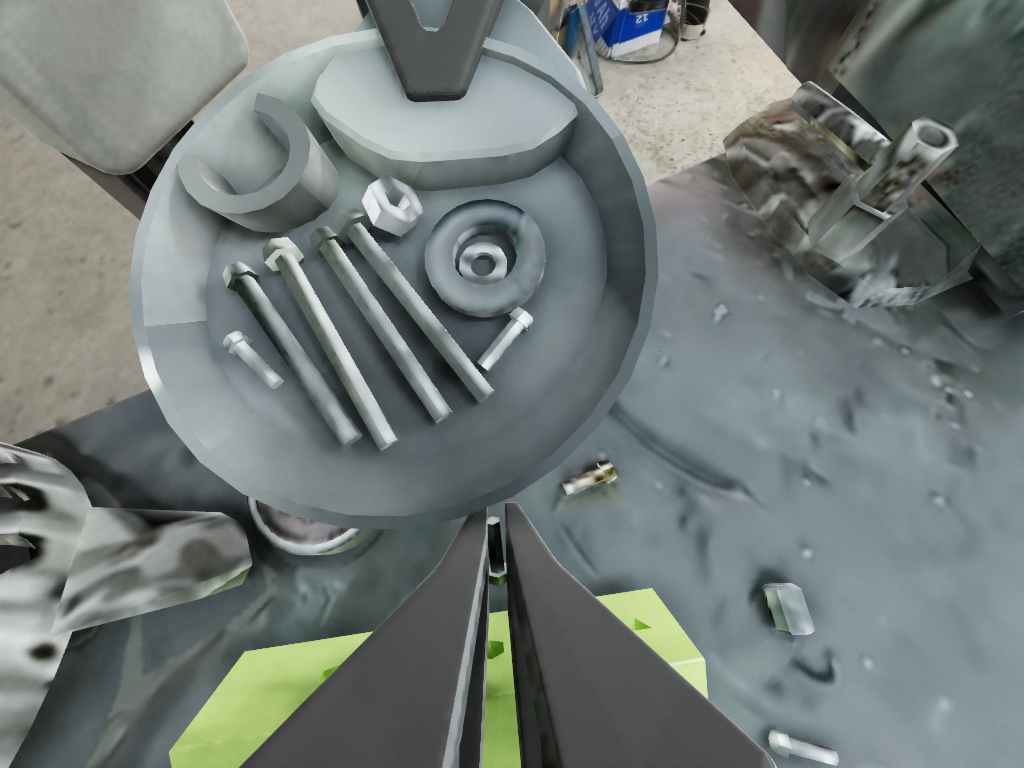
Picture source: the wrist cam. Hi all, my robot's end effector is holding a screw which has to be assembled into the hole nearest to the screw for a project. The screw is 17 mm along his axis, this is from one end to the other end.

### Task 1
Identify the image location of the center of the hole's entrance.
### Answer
(491, 649)
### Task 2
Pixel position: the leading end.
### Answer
(498, 579)
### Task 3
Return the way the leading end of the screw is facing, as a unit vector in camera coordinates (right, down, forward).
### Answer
[0.09, 0.97, 0.23]
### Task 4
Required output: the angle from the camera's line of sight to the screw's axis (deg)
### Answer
53
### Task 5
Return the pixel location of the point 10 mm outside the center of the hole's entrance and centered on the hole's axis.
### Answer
(486, 613)
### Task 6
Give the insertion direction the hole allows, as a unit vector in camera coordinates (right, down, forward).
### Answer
[0.11, 0.99, 0.09]
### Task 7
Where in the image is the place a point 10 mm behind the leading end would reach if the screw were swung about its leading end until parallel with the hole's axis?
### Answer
(494, 541)
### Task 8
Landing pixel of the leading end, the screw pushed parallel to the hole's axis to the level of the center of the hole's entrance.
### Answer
(507, 650)
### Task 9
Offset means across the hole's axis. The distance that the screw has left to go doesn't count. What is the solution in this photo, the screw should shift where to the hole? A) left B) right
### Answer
A
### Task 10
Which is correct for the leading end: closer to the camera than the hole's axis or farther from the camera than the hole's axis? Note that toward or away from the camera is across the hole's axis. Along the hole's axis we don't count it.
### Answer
closer
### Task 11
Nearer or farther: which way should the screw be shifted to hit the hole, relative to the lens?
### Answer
Farther
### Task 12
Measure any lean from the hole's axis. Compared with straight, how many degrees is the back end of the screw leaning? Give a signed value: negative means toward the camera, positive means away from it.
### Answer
-8°
